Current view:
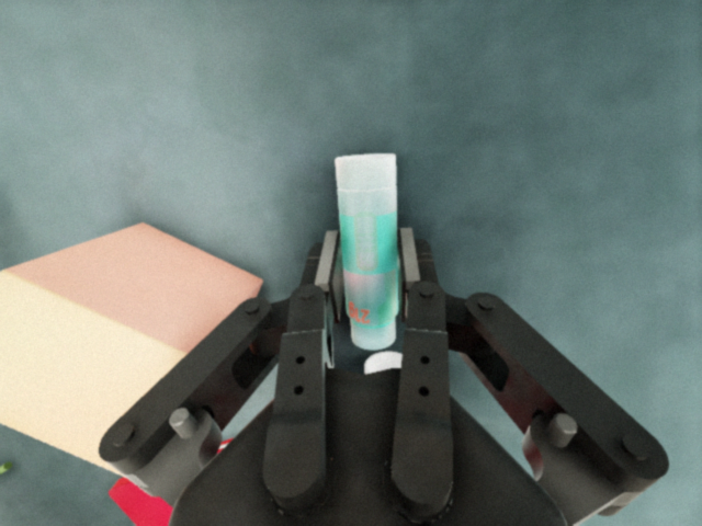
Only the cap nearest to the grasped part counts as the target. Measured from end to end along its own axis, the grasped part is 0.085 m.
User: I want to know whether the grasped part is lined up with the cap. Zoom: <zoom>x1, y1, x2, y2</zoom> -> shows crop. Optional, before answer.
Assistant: <zoom>230, 140, 530, 440</zoom>
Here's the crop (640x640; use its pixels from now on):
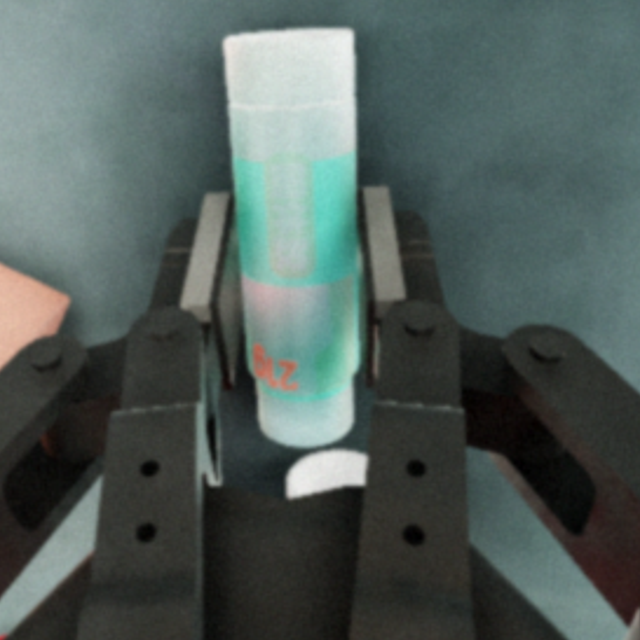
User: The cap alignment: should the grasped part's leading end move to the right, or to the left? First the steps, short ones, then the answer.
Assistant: Leading end at (306, 420), cap at (337, 478)
Gap along the axis ≈ 17.5 mm
Pushed straight in, it lands at (310, 485)
Its miss has a component of 27.8 px to the left
Scale that way ≈ 4.23 px/mm
Offset = 27.8 / 4.23 = 6.6 mm
=> right
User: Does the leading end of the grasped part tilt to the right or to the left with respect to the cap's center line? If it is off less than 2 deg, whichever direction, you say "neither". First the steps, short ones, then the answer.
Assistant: Leading end at (306, 420)
50 mm back along its center line: (296, 211)
If it were straight, that would be at (293, 210)
The difference has a component of 3.1 px to the right
At about 4.87 px/mm, that's 3.1 / 4.87 = 0.6 mm
Its rear end leans asin(0.6 / 50) = 1° that way, so its leading end points to the left
=> neither
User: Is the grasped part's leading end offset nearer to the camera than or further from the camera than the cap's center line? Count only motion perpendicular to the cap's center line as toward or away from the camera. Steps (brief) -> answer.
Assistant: Leading end at (306, 420), cap at (337, 478)
Gap along the axis ≈ 17.5 mm
Pushed straight in, it lands at (310, 485)
Its miss has a component of 6.0 px nearer to the camera
Scale that way ≈ 2.57 px/mm
Offset = 6.0 / 2.57 = 2.3 mm
=> nearer
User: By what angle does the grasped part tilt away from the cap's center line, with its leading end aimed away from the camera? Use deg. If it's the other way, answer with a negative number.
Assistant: 1
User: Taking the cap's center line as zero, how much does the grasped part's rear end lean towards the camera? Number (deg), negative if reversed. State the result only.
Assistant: 1
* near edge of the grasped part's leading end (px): (306, 448)
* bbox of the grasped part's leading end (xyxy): [260, 396, 353, 448]
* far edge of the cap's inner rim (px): (335, 452)
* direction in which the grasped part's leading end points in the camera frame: [0.06, 0.94, 0.35]
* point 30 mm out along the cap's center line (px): (332, 366)
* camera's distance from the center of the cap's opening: 18.5 cm
